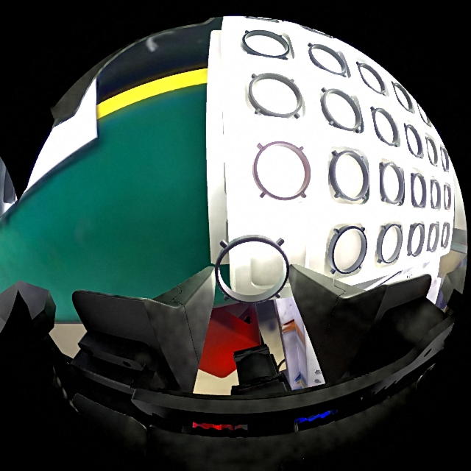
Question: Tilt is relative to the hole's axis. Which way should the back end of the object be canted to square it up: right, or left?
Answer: It should be canted right.

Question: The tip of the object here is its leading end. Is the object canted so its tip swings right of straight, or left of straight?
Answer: Right

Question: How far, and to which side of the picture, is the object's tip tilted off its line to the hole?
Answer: 6° to the right

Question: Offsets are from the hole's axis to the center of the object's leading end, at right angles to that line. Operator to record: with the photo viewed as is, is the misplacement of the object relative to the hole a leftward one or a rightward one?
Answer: Leftward

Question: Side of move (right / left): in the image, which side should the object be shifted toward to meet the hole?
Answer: Right

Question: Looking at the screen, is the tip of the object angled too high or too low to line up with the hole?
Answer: Too high

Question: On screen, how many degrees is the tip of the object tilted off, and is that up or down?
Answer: 7°, up
